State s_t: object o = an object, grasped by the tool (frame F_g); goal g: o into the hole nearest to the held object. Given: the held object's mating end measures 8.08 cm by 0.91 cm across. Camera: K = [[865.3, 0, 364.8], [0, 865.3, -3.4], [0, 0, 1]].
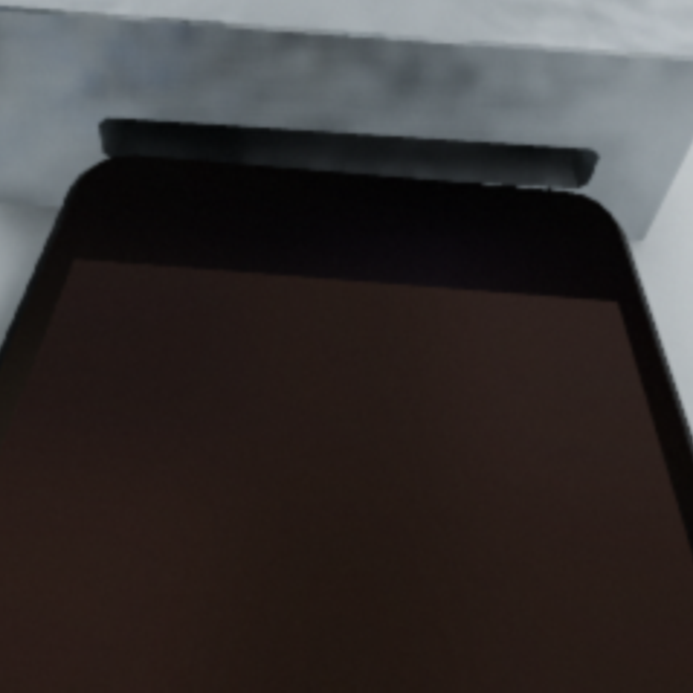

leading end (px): (350, 188)
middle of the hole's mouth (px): (351, 154)
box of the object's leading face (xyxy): [109, 145, 591, 228]
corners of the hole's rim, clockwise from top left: (97, 116), (602, 149), (586, 189), (103, 159)
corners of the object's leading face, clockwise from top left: (109, 145), (591, 186), (578, 228), (112, 190)
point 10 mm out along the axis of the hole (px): (350, 204)
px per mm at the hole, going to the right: 6.0
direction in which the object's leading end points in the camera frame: [0.01, -0.51, 0.86]
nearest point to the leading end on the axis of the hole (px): (350, 202)
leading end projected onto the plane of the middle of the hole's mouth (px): (351, 140)
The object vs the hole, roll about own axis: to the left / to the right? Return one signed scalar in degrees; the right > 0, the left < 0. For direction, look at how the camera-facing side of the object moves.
0
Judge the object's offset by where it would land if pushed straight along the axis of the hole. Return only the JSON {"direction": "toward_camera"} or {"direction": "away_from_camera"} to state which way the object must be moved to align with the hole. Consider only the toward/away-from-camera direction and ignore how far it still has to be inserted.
{"direction": "away_from_camera"}
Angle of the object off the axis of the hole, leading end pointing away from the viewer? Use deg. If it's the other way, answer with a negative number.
9
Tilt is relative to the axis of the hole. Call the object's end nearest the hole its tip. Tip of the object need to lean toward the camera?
Yes
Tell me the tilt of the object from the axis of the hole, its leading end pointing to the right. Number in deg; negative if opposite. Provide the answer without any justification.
1
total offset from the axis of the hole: 3.6 mm
